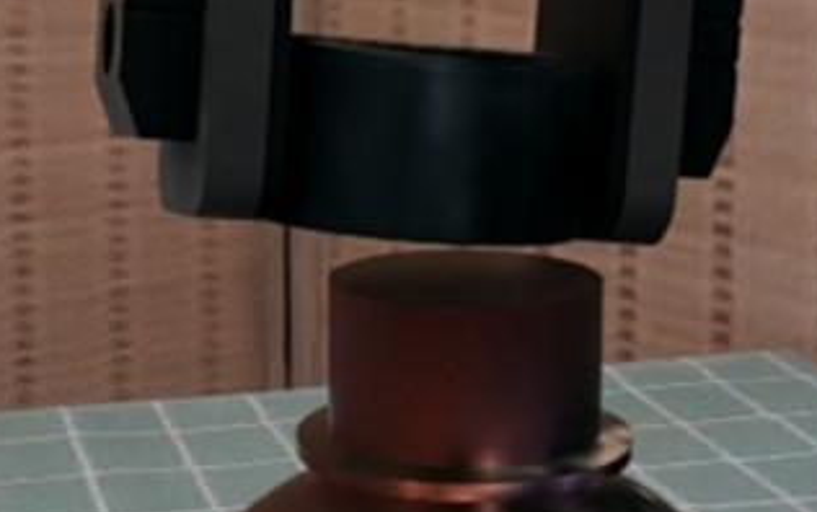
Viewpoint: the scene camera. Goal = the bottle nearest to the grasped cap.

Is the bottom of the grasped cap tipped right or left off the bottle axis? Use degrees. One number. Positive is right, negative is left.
-4
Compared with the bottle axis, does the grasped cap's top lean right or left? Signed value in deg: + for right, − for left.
+4
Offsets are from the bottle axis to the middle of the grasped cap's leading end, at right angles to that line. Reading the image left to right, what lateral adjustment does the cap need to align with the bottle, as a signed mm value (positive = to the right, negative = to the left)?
+5.1 mm
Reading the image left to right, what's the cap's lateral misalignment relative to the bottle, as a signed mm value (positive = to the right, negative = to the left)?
-5.1 mm
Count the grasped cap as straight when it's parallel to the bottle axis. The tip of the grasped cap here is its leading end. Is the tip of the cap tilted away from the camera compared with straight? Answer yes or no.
no
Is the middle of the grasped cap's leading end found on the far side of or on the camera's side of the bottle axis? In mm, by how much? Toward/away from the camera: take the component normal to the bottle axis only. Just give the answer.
Far side, 2.0 mm
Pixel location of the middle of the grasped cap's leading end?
(410, 224)
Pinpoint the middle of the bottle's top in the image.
(466, 276)
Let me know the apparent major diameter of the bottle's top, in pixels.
274 px
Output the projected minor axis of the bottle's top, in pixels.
60 px
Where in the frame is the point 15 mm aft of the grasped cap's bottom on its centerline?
(424, 61)
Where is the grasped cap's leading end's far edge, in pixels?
(411, 208)
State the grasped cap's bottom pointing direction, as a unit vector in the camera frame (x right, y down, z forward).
[-0.08, 0.99, 0.07]
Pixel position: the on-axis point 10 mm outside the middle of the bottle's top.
(467, 168)
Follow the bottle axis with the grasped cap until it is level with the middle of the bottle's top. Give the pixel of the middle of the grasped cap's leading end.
(410, 271)
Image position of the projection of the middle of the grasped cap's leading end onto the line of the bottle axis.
(466, 229)
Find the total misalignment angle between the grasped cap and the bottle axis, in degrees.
7°
